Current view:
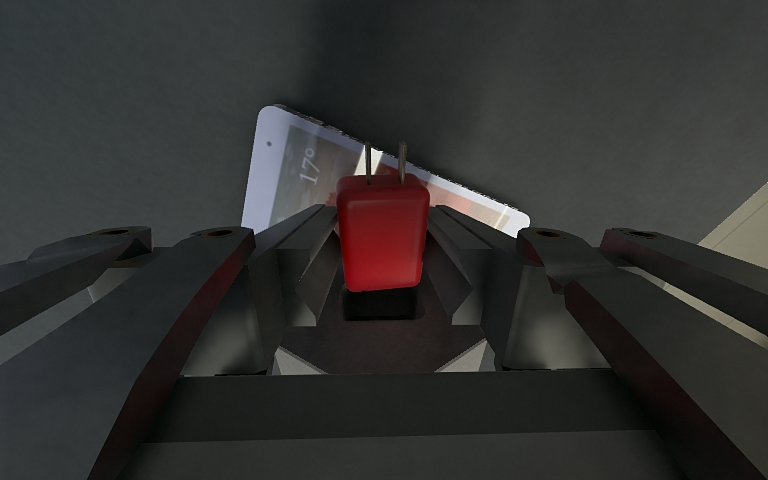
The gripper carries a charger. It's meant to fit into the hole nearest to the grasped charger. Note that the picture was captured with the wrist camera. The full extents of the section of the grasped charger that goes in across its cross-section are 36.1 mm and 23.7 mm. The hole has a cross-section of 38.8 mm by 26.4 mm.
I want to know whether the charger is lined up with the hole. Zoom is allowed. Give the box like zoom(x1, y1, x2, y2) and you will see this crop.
zoom(260, 140, 540, 420)
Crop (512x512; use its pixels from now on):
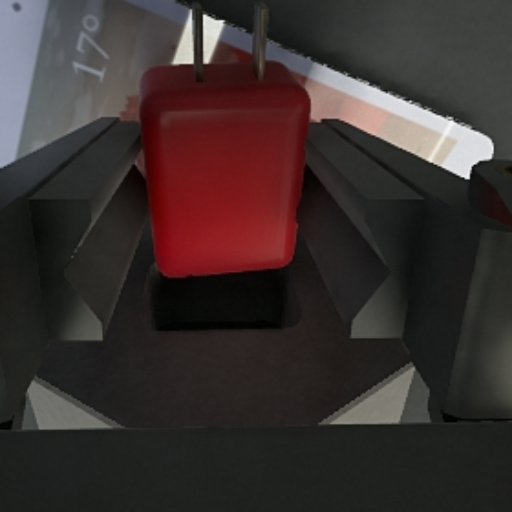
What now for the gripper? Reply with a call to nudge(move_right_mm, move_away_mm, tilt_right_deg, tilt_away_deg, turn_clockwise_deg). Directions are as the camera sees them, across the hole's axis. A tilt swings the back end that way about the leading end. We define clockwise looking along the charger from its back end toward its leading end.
nudge(-0.5, -12.3, 0, 7, 6)
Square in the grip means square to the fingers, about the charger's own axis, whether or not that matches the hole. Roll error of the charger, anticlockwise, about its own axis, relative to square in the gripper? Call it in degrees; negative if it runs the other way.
6
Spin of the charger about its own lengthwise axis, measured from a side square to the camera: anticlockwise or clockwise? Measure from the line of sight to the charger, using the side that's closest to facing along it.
anticlockwise
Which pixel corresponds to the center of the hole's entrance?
[219, 290]
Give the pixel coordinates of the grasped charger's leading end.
[221, 249]
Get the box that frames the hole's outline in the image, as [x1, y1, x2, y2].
[135, 257, 305, 331]
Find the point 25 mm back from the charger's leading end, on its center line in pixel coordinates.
[221, 172]
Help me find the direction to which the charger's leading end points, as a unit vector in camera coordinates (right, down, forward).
[0.00, 0.83, 0.56]
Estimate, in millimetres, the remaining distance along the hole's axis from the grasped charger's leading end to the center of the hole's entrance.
4 mm
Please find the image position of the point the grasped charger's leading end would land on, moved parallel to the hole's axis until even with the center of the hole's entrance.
[221, 260]
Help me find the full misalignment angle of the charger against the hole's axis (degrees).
7
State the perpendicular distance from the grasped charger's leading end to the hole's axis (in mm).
12
